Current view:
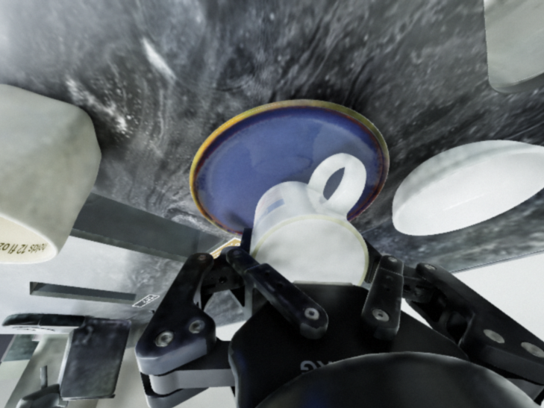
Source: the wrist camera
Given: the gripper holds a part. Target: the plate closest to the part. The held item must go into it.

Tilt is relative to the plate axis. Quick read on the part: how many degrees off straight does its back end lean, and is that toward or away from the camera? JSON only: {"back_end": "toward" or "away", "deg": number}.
{"back_end": "toward", "deg": 32.2}
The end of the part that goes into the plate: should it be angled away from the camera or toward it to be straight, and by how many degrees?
Toward the camera, 32.2°
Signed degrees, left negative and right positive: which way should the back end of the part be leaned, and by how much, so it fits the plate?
-3.8°
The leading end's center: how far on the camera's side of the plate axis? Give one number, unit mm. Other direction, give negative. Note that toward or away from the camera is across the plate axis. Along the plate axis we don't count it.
-1.7
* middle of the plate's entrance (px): (287, 199)
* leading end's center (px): (291, 216)
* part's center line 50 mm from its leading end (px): (298, 238)
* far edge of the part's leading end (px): (297, 247)
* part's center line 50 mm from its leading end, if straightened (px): (297, 258)
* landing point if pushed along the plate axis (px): (288, 200)
